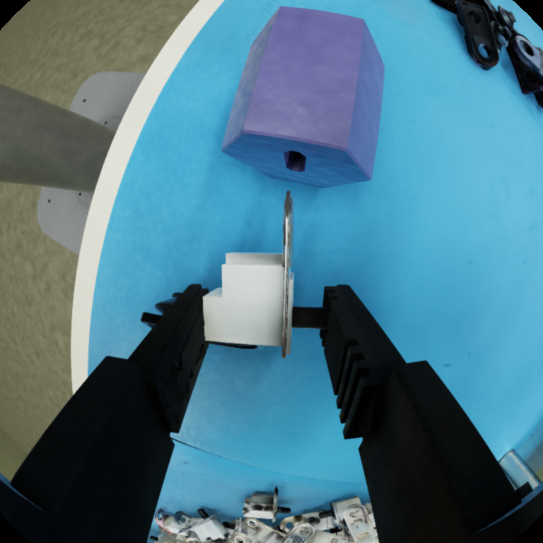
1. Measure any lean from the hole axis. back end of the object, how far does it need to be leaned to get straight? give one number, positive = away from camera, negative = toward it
+4°
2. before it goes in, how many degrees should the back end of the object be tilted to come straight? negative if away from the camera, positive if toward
-4°
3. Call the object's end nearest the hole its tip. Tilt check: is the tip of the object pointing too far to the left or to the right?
left
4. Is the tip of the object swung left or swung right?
It's swung left.
